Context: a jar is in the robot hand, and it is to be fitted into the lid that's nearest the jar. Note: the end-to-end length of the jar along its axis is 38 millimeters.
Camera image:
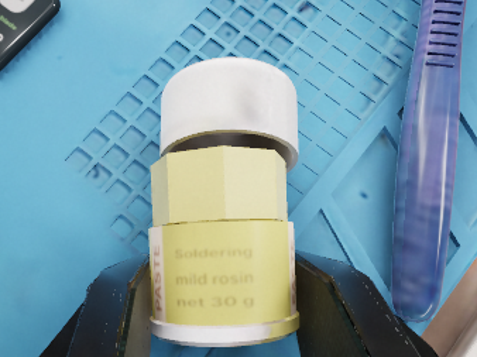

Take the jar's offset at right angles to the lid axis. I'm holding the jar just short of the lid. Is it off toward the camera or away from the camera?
It's off toward the camera.
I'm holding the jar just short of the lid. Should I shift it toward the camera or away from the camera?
I should shift it away from the camera.
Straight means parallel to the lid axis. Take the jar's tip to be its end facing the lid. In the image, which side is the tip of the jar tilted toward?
Left
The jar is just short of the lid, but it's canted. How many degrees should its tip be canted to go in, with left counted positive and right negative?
-2°
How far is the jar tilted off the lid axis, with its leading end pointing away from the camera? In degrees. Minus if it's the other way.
-11
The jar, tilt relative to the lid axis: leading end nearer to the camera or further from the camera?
nearer
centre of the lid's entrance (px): [228, 162]
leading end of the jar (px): [218, 163]
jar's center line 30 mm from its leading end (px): [223, 295]
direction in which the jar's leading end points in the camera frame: [-0.04, -1.00, -0.04]
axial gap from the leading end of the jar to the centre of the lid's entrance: 4.4 mm
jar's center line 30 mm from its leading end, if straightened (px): [217, 295]
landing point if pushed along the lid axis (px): [218, 145]
